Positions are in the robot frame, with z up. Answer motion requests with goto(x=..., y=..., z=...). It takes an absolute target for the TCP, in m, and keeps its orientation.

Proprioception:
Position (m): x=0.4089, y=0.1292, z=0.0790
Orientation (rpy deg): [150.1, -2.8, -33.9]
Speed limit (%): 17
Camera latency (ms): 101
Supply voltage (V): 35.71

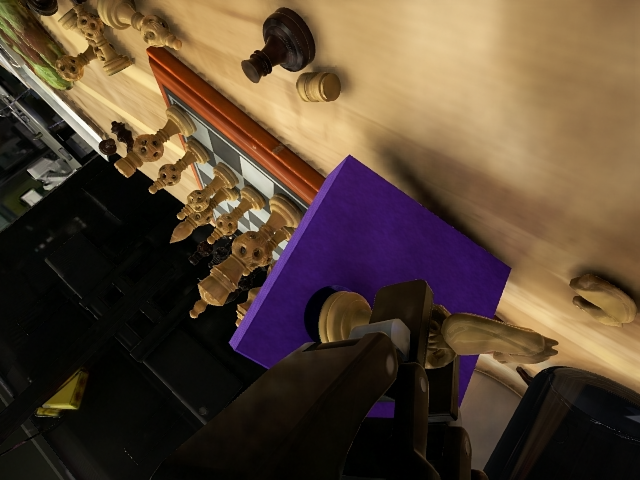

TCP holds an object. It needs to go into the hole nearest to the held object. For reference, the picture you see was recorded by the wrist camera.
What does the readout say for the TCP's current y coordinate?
0.1292 m

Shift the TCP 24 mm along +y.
goto(x=0.4089, y=0.1532, z=0.0790)
